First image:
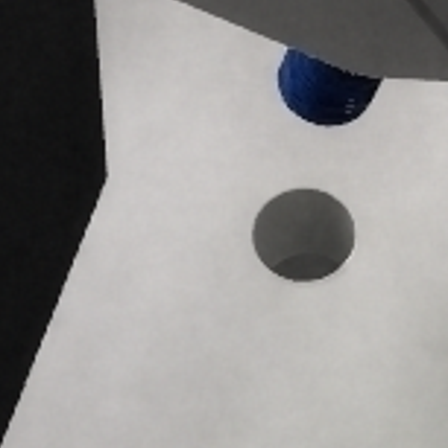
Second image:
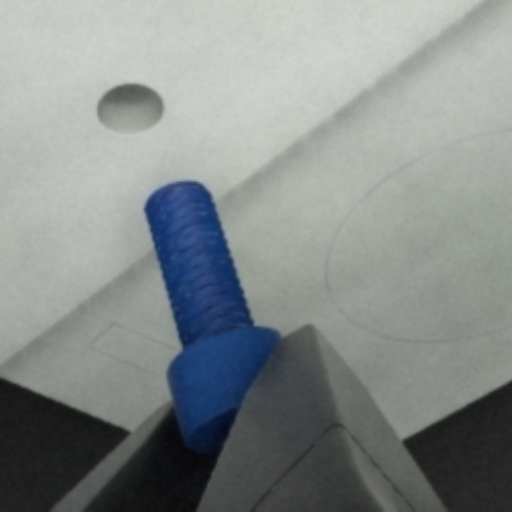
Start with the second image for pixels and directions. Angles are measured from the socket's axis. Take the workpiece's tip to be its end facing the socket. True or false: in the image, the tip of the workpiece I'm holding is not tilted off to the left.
False

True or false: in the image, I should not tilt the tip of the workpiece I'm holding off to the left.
True

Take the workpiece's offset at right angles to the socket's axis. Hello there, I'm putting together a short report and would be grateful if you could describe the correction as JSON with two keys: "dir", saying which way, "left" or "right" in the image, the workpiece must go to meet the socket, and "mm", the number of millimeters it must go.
{"dir": "left", "mm": 4.6}

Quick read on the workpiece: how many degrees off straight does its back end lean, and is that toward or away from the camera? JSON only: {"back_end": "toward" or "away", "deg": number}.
{"back_end": "away", "deg": 9.9}

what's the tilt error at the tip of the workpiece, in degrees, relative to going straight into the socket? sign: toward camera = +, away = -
+9.9°

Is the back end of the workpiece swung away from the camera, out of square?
Yes

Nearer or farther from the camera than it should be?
nearer
